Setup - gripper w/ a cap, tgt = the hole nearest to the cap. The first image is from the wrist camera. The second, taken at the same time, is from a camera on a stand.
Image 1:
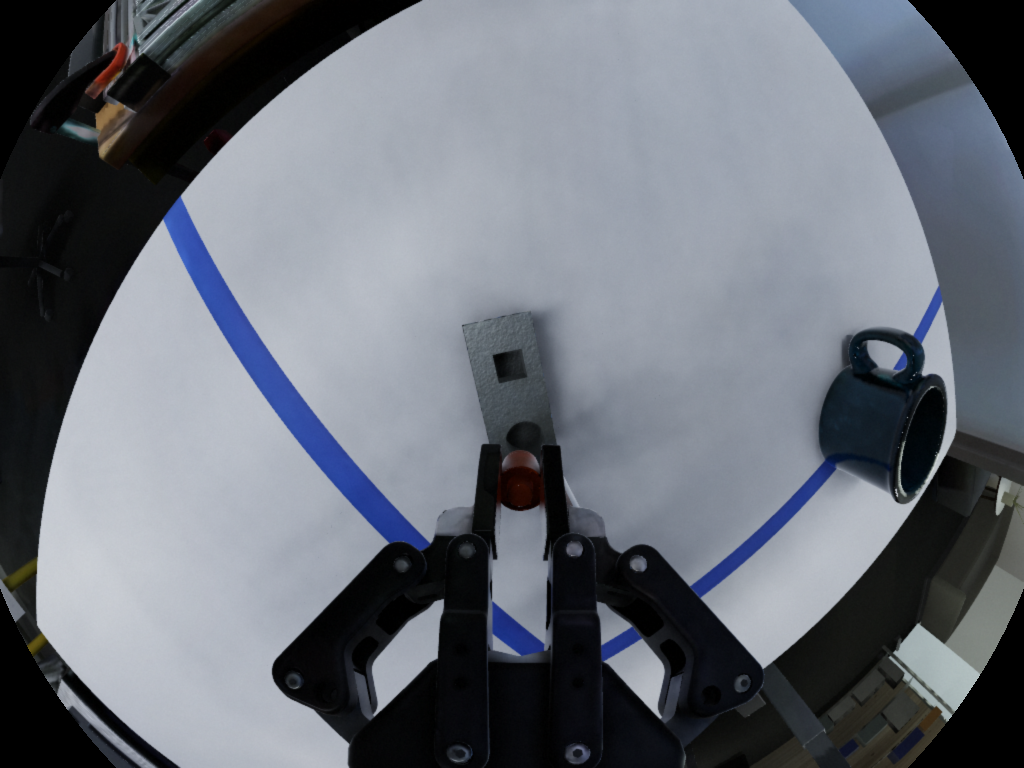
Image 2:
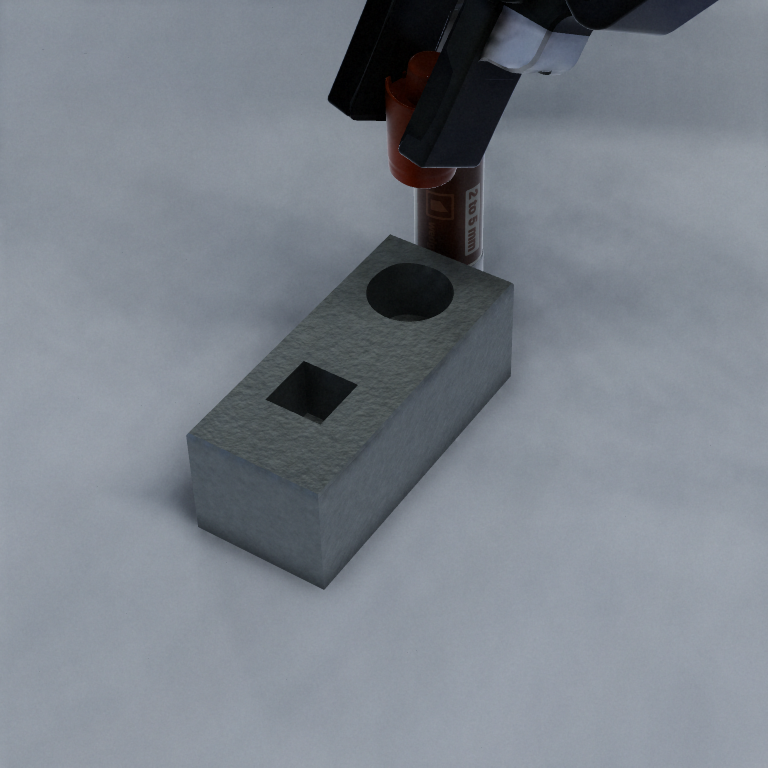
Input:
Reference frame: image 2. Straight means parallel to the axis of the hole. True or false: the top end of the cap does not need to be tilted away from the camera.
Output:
False

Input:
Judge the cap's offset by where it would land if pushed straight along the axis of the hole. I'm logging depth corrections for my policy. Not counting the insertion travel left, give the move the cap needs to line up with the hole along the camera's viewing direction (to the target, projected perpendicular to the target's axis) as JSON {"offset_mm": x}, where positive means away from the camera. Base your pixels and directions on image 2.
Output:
{"offset_mm": 6.8}

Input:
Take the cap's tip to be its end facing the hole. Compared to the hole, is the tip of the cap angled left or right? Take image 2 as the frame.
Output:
Left.

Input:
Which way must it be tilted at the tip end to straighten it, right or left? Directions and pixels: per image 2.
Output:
right

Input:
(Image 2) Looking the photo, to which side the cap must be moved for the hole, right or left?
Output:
Left
